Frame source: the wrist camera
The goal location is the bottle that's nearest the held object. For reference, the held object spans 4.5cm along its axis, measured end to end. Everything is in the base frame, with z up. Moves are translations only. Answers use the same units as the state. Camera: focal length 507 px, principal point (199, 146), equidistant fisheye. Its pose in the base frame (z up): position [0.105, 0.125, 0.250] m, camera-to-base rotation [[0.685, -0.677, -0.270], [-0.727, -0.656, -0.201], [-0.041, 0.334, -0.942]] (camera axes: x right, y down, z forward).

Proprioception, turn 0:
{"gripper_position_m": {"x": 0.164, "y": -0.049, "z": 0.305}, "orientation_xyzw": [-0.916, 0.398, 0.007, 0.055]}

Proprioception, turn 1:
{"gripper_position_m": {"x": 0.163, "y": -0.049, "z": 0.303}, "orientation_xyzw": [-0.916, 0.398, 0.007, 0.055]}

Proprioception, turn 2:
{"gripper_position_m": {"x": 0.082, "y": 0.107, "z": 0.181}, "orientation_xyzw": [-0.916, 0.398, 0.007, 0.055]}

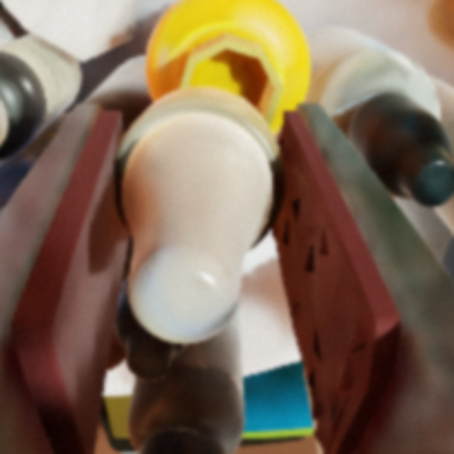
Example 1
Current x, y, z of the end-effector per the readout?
{"x": 0.082, "y": 0.107, "z": 0.181}
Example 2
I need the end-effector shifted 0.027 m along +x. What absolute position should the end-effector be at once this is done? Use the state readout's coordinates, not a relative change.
{"x": 0.109, "y": 0.107, "z": 0.181}
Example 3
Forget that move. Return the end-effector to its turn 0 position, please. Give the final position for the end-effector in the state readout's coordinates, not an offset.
{"x": 0.164, "y": -0.049, "z": 0.305}
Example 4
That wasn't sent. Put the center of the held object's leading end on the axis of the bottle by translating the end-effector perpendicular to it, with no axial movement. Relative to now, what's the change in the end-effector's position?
{"x": 0.009, "y": 0.002, "z": 0.000}
